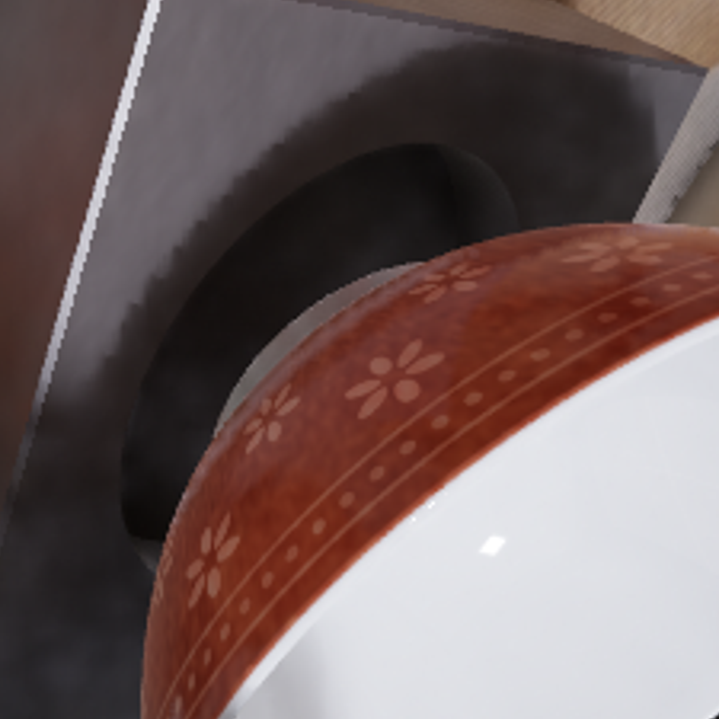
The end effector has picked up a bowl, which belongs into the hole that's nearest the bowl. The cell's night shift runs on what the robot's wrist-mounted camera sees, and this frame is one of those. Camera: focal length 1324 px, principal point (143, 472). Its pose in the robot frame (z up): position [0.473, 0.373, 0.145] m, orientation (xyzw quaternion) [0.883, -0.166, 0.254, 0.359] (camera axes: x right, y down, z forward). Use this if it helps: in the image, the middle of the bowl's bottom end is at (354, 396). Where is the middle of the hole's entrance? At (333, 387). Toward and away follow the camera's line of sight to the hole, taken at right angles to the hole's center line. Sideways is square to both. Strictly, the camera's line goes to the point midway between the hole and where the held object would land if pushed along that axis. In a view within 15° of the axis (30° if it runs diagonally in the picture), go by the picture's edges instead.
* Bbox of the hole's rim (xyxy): [121, 143, 520, 593]
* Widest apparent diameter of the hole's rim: 526 px
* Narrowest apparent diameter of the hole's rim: 295 px
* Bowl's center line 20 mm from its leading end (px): (438, 496)
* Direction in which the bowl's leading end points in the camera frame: [-0.45, -0.68, 0.58]
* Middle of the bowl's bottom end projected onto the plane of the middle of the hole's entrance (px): (324, 373)

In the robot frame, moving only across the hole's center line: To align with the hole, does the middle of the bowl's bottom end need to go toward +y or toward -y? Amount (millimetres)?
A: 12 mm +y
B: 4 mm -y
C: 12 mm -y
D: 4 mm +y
B

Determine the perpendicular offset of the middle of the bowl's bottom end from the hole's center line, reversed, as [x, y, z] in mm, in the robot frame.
[1.7, -3.8, 0.0]

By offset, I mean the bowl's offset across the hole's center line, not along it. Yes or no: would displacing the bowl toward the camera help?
No

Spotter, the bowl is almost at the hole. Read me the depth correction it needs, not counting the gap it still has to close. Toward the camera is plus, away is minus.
-4 mm

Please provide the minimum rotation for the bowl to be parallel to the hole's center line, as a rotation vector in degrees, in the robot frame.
[-6, 8, 0]

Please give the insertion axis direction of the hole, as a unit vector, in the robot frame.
[0.00, 0.00, -1.00]

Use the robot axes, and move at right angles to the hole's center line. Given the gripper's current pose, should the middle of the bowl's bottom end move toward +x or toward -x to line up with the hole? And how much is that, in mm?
2 mm +x
